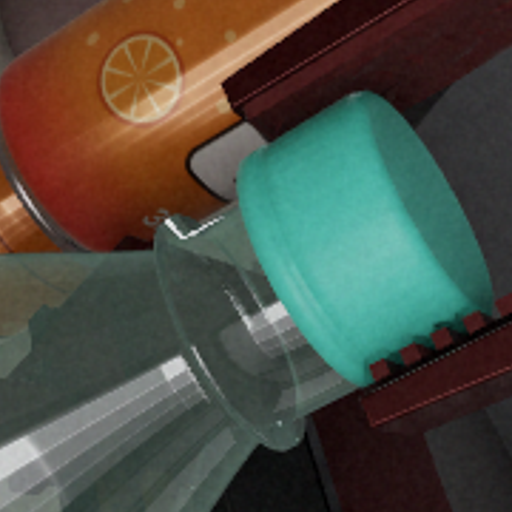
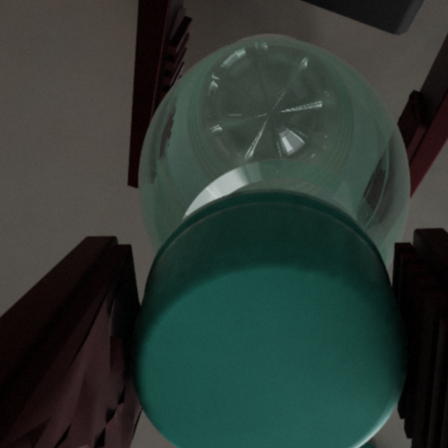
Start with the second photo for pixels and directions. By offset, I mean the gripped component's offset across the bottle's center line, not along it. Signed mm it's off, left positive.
1.8 mm
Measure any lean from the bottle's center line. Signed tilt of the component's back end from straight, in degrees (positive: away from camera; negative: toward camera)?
+5°
